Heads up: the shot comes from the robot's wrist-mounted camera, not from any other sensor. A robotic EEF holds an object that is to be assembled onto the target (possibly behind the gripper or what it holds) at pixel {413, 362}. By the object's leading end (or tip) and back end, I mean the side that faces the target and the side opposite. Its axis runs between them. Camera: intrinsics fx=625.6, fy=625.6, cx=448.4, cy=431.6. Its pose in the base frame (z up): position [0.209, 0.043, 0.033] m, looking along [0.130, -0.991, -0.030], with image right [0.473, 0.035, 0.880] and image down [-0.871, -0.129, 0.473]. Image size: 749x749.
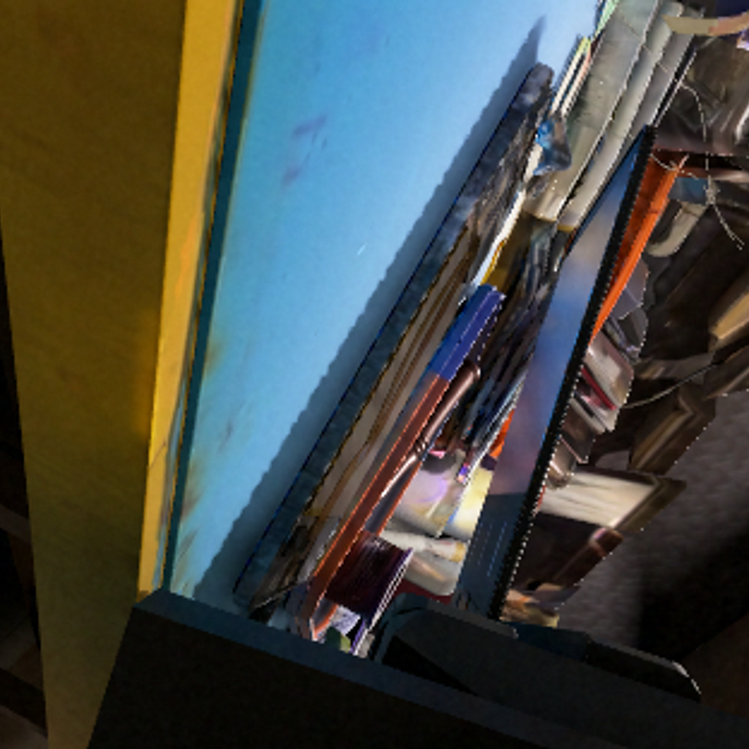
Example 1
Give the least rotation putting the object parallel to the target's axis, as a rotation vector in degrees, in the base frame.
[-2, -9, 0]

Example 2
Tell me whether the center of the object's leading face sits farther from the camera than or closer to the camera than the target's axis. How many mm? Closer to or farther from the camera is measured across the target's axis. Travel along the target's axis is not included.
Hard to tell from this view: probably between 6.0 mm closer and 17.0 mm farther. I'd look again from closer, or from another side.

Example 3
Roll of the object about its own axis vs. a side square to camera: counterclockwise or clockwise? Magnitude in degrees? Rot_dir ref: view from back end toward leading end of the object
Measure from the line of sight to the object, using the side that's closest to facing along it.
Clockwise, 10°

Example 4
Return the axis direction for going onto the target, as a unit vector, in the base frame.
[0.00, 0.00, -1.00]

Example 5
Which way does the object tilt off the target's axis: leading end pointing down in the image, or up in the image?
Down

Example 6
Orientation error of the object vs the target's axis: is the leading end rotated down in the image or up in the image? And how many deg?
Down, 9°

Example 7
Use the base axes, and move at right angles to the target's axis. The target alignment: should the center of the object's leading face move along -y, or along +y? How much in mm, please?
Unclear from this view: somewhere between 7.0 mm -y and 7.0 mm +y. I'd look again from closer, or from another side.

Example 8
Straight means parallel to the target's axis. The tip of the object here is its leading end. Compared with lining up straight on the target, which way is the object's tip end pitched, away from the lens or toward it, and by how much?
Toward the lens, 4°

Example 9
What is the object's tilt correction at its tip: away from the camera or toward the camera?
The tip needs 4° away from the camera.

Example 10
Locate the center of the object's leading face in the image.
(523, 422)

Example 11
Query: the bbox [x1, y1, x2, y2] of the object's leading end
[430, 111, 648, 735]

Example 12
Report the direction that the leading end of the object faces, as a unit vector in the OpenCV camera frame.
[-0.94, -0.33, -0.03]

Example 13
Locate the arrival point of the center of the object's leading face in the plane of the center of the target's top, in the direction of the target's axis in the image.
(413, 363)
